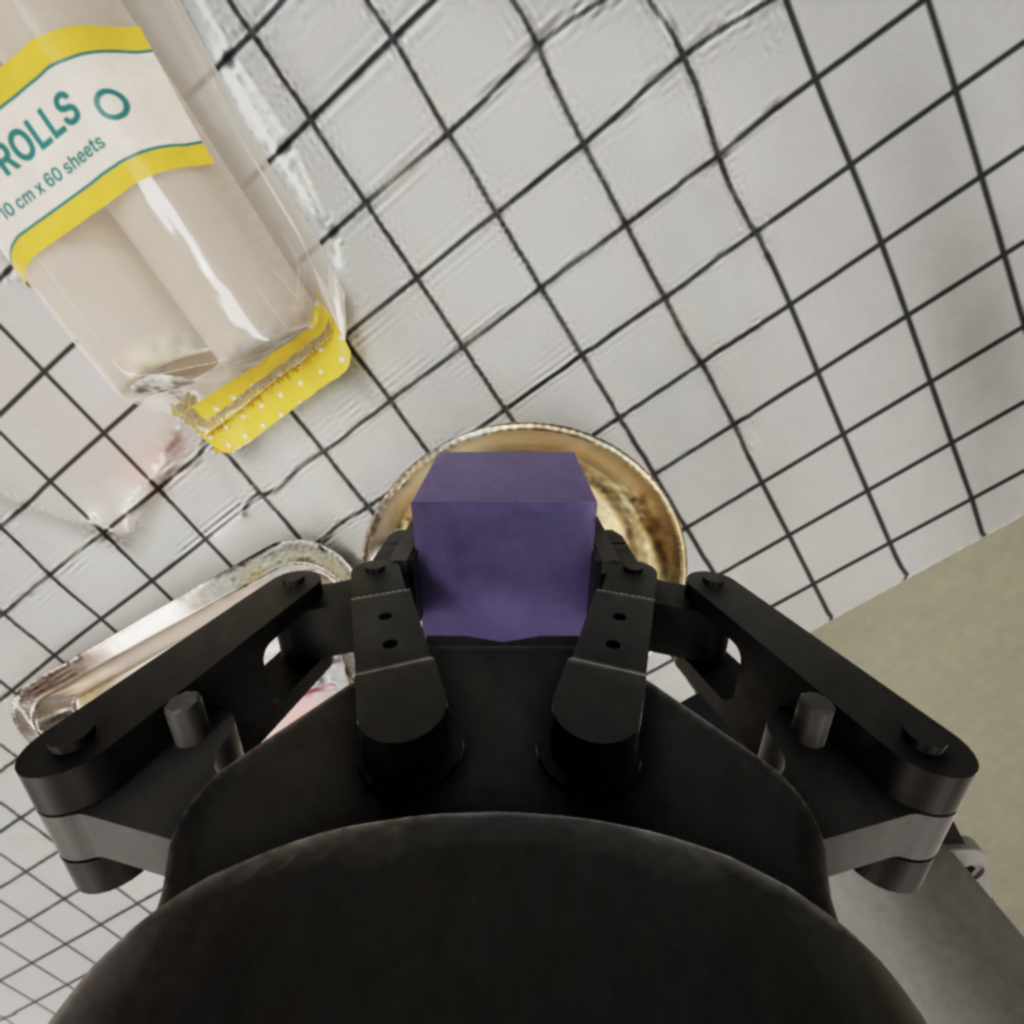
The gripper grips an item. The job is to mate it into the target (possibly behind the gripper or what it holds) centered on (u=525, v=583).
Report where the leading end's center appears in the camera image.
x=506, y=512
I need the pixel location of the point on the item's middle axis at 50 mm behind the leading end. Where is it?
x=504, y=579
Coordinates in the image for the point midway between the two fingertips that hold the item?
x=505, y=546
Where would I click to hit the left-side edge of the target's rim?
x=371, y=583
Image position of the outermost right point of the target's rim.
x=679, y=583
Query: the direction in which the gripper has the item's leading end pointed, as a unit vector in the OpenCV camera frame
[0.00, -0.39, 0.92]
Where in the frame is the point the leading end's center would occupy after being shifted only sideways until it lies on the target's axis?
x=525, y=591
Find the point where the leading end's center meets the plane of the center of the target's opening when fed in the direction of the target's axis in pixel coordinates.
x=506, y=507
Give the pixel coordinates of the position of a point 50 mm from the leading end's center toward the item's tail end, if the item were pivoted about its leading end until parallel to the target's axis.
x=503, y=567
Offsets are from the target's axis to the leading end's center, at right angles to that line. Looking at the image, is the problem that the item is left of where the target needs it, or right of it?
It's left of it.
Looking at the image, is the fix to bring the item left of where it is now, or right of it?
The fix is to bring it right.
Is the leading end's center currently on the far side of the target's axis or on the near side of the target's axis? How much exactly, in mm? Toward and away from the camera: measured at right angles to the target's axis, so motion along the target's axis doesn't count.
Near side, 35.2 mm
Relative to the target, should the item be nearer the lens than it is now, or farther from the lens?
Farther
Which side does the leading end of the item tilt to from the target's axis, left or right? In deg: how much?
Left, 0.5°
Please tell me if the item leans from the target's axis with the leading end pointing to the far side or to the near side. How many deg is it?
Near side, 4.4°
